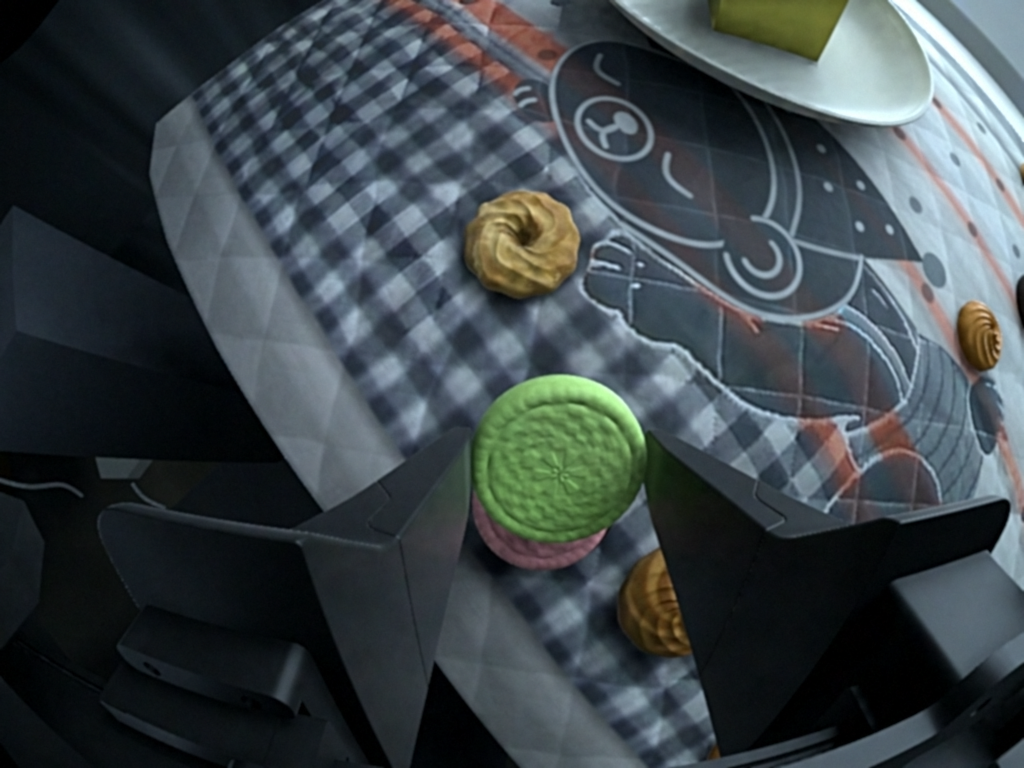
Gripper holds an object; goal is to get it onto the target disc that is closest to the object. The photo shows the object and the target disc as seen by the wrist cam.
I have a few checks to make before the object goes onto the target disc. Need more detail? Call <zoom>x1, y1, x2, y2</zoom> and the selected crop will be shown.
<zoom>360, 280, 760, 680</zoom>
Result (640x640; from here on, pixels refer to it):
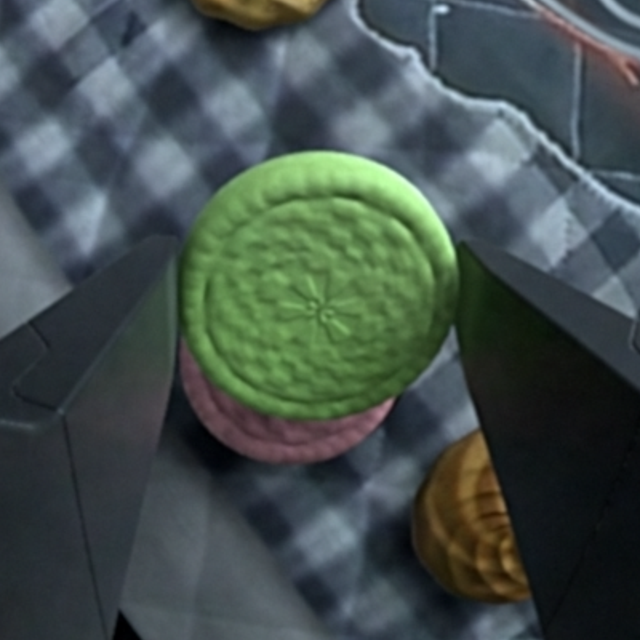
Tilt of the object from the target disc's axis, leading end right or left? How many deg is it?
Left, 3 degrees
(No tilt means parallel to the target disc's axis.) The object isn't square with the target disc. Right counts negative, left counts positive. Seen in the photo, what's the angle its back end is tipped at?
-3°
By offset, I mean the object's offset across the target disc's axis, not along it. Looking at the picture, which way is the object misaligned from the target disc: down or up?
Up
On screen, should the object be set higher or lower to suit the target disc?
lower
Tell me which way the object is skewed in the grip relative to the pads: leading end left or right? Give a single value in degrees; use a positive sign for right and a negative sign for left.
0
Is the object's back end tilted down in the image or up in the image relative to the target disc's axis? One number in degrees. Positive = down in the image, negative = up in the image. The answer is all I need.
26
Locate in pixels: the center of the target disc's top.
(291, 357)
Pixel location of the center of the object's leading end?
(314, 279)
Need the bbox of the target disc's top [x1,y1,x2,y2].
[181, 246, 402, 464]
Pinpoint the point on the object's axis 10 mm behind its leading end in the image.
(320, 309)
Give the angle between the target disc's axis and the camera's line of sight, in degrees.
6 degrees
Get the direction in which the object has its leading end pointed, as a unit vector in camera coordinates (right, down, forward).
[0.01, -0.29, 0.96]
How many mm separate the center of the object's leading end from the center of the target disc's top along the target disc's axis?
Unclear from nearly end-on: roughly 1 to 15 mm. A side view would settle it.
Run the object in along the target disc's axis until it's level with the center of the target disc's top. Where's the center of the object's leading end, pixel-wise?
(312, 279)
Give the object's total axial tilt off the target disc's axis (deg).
26 degrees
